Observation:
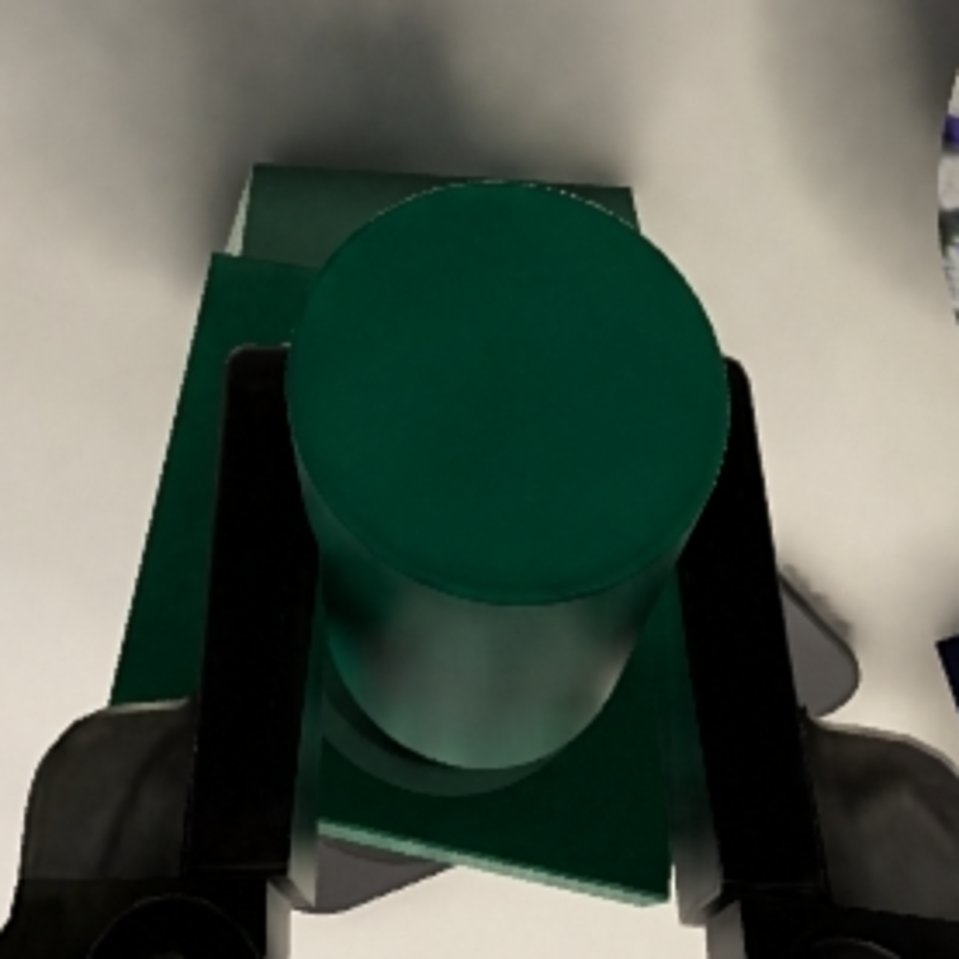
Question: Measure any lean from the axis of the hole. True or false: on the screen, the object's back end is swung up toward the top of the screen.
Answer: True

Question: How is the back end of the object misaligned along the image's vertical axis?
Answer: Tilted up

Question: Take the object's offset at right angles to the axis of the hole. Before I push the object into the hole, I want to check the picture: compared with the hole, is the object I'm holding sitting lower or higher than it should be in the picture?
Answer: lower

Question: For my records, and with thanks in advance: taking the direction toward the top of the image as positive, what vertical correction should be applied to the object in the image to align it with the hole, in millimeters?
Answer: +4.7 mm

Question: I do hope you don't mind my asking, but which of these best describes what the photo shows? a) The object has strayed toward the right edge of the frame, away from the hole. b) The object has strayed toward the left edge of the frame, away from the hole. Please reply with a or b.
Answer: a
